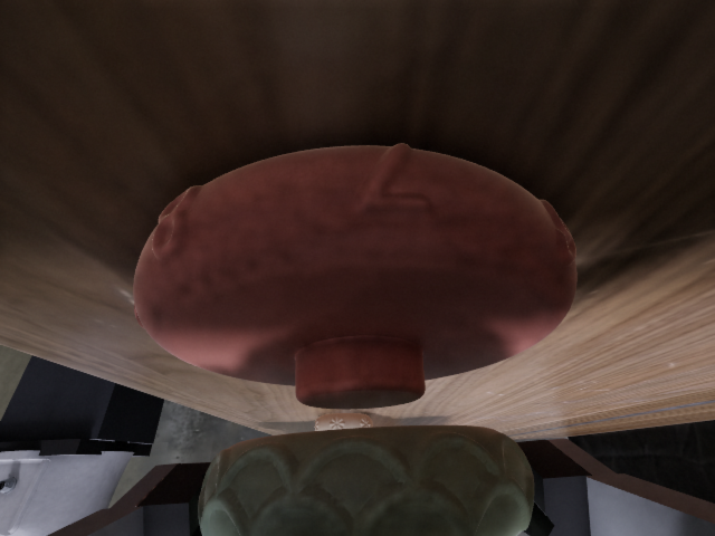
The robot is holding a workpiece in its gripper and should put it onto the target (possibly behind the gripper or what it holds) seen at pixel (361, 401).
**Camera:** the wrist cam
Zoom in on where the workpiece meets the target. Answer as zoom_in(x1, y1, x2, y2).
zoom_in(190, 116, 610, 536)
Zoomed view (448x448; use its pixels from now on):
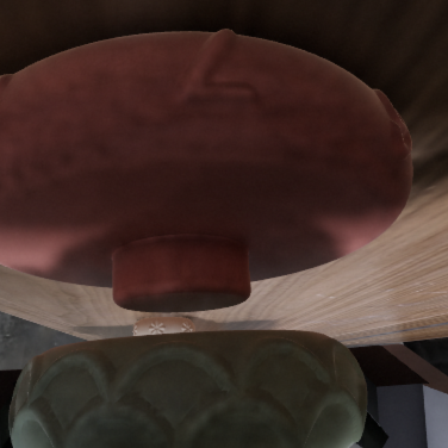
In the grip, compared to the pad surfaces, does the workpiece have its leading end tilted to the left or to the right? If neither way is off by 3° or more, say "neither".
neither
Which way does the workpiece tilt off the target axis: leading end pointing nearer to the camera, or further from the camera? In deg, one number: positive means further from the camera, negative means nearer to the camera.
0
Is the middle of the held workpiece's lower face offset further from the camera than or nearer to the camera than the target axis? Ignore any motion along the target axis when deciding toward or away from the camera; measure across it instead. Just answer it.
further
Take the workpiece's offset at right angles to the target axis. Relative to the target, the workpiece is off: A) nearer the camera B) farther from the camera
B
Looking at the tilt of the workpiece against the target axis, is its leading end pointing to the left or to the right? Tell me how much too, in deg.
left, 1°
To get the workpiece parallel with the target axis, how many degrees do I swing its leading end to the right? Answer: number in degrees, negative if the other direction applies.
1
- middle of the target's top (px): [182, 304]
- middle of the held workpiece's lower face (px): [186, 344]
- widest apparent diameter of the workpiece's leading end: 299 px
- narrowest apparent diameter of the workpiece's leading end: 22 px
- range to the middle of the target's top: 6.9 cm
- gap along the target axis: 5.7 mm
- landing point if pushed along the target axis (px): [184, 315]
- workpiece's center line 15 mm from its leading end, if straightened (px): [189, 430]
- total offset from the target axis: 16.7 mm
